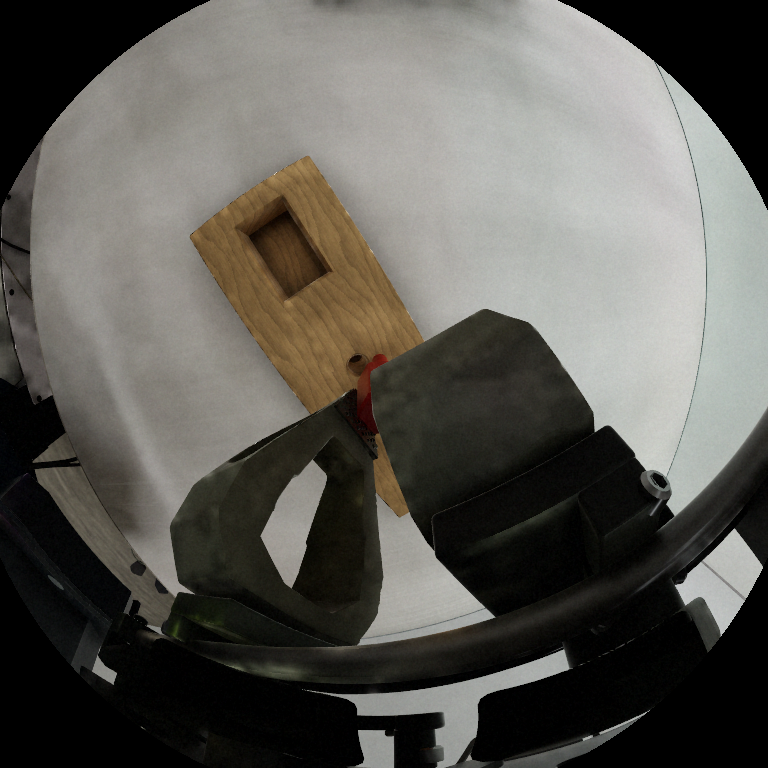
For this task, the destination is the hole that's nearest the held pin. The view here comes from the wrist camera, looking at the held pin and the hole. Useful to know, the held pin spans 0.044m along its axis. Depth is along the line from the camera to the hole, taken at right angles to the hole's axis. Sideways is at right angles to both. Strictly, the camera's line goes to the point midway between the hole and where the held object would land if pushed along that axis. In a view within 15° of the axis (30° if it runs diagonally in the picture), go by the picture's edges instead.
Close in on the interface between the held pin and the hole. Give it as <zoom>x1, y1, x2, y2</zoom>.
<zoom>330, 320, 430, 420</zoom>
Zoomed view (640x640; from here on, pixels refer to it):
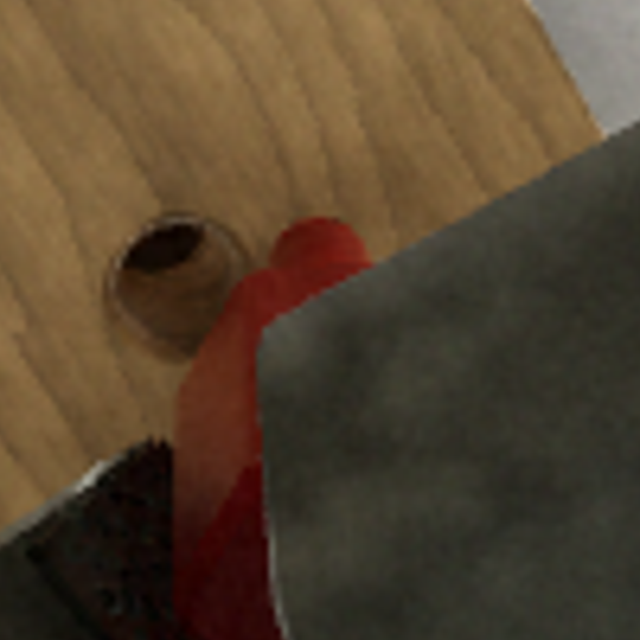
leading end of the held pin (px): (314, 235)
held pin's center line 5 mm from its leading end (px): (318, 265)
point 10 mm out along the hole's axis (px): (196, 328)
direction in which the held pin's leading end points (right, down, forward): [-0.07, -0.49, 0.87]
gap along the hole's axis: 1.7 mm
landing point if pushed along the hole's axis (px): (310, 229)
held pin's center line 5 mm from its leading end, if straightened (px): (327, 251)
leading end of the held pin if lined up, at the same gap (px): (183, 295)
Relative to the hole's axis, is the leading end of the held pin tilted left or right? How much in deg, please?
11.4 degrees right
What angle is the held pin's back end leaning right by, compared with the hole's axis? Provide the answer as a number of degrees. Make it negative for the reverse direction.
-11.4
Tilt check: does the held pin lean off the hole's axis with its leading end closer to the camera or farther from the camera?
closer
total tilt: 13.1 degrees
